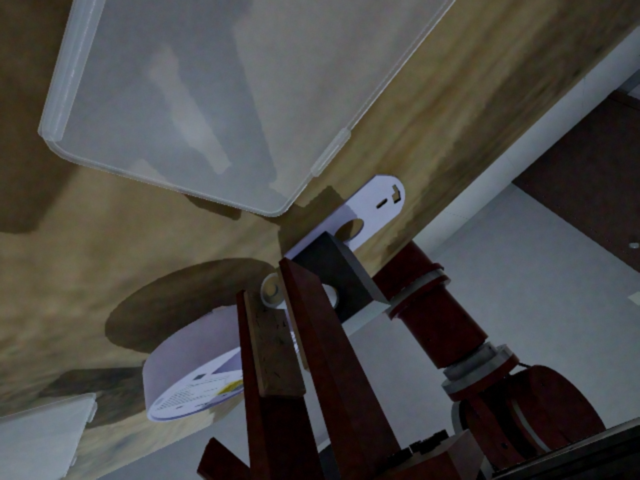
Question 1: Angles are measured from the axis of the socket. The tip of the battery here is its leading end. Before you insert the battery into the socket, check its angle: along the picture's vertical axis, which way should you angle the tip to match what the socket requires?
Down
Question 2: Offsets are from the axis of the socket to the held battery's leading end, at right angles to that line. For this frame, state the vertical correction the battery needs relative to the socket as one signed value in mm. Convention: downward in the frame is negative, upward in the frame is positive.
-2.8 mm
